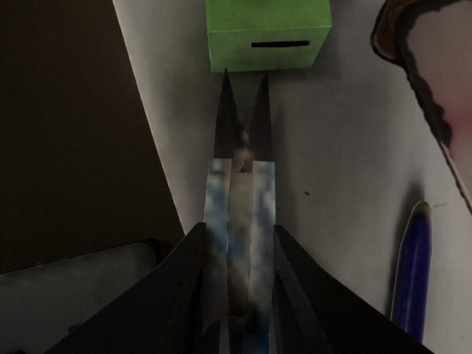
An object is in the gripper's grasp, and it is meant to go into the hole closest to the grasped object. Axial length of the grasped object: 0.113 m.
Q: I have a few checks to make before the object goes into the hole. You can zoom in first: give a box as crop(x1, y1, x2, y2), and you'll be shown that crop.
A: crop(70, 0, 340, 270)
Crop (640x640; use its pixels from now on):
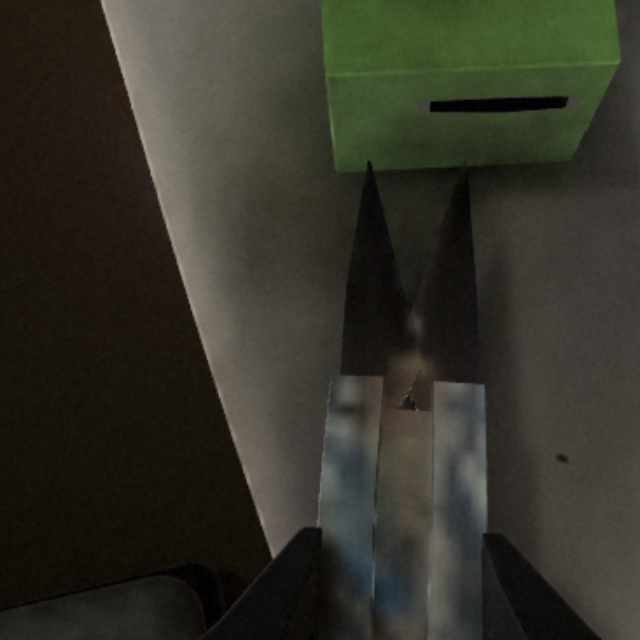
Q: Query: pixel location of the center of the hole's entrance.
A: x=498, y=105
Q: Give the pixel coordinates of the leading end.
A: x=417, y=159
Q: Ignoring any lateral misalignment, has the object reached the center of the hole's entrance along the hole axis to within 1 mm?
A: no
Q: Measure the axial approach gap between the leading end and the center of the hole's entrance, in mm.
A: 8.9 mm
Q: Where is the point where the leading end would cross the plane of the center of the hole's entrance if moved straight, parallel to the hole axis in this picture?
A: x=414, y=111
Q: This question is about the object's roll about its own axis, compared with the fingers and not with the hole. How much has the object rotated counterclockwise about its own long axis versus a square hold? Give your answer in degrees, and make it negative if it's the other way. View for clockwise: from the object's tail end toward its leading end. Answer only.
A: 0
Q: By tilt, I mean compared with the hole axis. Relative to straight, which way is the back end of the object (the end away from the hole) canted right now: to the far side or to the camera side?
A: Camera side
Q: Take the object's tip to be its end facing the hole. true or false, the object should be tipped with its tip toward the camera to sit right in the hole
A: true
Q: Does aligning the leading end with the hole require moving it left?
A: no
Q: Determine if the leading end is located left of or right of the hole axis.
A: left
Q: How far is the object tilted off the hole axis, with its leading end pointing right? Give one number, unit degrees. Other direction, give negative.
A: +5
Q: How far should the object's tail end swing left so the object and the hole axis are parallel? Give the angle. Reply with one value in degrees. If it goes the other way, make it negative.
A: -5
